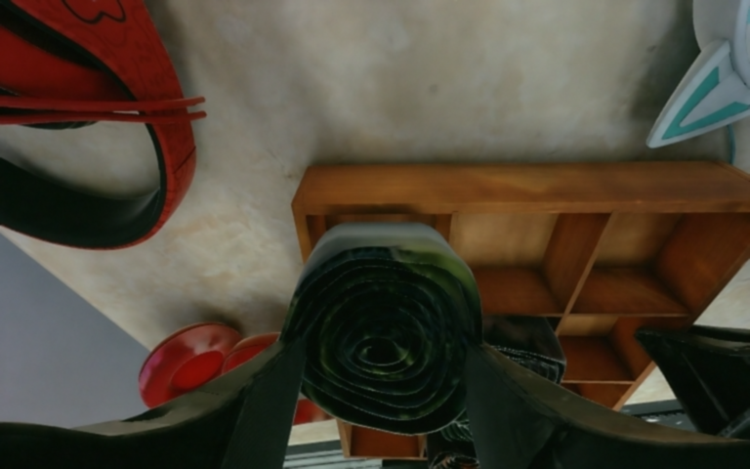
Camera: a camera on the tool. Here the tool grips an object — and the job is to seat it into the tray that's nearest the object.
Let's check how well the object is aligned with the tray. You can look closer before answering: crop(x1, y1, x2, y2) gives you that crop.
crop(170, 110, 520, 460)
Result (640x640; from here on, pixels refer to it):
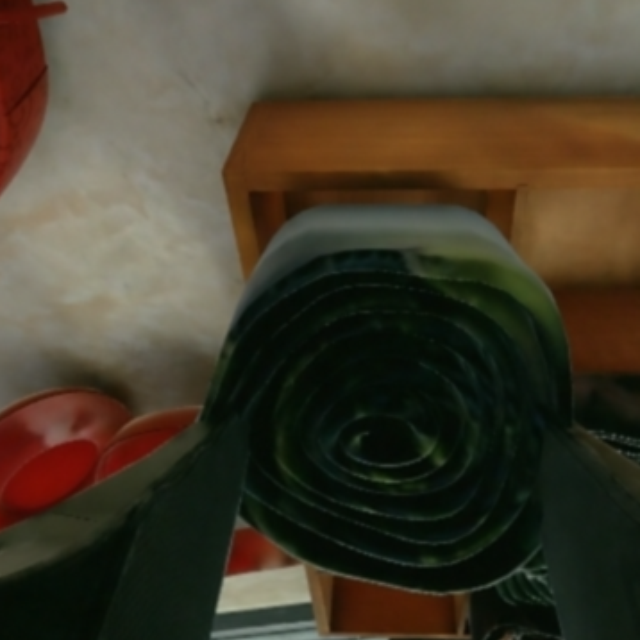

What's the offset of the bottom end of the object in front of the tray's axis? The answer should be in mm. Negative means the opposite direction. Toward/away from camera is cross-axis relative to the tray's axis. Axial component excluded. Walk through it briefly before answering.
Leading end at (388, 324), tray at (383, 290)
Gap along the axis ≈ 16.4 mm
Pushed straight in, it lands at (388, 288)
Its miss has a component of 1.8 px toward the viewer
Scale that way ≈ 2.18 px/mm
Offset = 1.8 / 2.18 = 0.8 mm
So: +0.8

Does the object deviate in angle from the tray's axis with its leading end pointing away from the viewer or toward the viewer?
away

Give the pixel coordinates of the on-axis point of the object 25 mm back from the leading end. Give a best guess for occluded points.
(386, 361)

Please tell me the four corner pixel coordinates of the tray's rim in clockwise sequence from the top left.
(246, 190), (517, 188), (493, 370), (280, 369)

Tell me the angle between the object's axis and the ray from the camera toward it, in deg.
24

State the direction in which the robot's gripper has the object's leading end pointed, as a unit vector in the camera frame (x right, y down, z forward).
[0.03, -0.26, 0.97]

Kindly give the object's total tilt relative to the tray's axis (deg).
22
